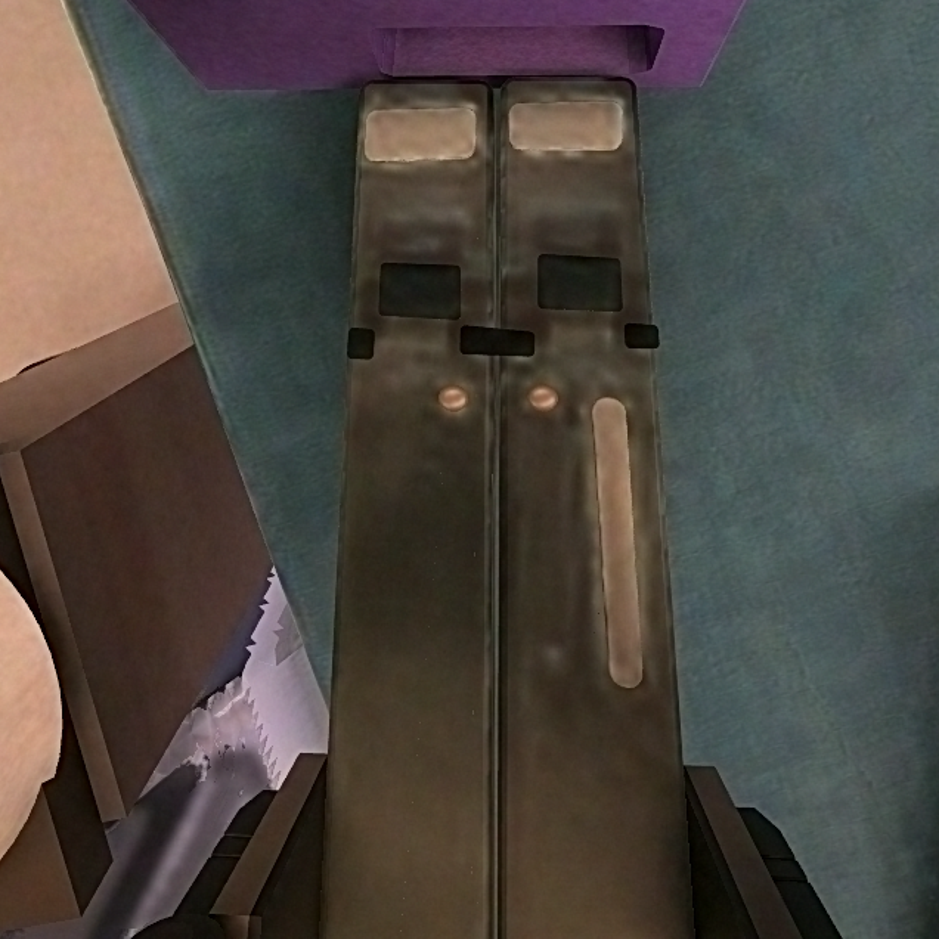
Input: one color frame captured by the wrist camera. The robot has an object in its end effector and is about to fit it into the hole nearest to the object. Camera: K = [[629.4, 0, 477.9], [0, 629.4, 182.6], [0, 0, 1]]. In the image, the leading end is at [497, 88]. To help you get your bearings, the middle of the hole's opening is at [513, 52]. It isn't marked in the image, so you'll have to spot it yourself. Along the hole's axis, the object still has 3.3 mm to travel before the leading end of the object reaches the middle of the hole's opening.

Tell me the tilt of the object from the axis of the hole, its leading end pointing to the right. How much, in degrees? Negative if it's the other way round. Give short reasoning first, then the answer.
Leading end at [497, 88]
50 mm back along its center line: [496, 324]
If it were straight, that would be at [492, 320]
The difference has a component of 3.5 px to the right
At about 5.2 px/mm, that's 3.5 / 5.2 = 0.7 mm
Its rear end leans asin(0.7 / 50) = 1° that way, so its leading end points to the left
Final answer: -1
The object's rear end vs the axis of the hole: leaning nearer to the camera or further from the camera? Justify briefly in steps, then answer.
If it were straight, the object would be seen about 59° from end-on
It's seen about 67° from end-on
Its rear end leans 67 - 59 = 8° further from the camera, so its leading end points nearer to the camera
Final answer: Further
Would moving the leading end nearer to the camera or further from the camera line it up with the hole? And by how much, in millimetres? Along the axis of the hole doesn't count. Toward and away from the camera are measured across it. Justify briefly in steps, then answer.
Leading end at [497, 88], hole at [513, 52]
Gap along the axis ≈ 3.3 mm
Pushed straight in, it lands at [497, 75]
Its miss has a component of 23.6 px further from the camera
Scale that way ≈ 2.62 px/mm
Offset = 23.6 / 2.62 = 9.0 mm
Final answer: Nearer, 9.0 mm
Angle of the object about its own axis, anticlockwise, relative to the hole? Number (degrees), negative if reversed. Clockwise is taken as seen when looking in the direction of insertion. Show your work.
Across its leading end, its midline runs from [369, 90] to [628, 87]
Matched to the hole, that would run from [369, 90] to [628, 86]
So it's rolled about 0°
Final answer: 0
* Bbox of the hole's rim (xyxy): [364, 24, 667, 76]
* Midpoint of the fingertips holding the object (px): [504, 837]
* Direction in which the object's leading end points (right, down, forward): [0.01, -0.97, 0.25]
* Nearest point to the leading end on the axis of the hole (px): [513, 65]
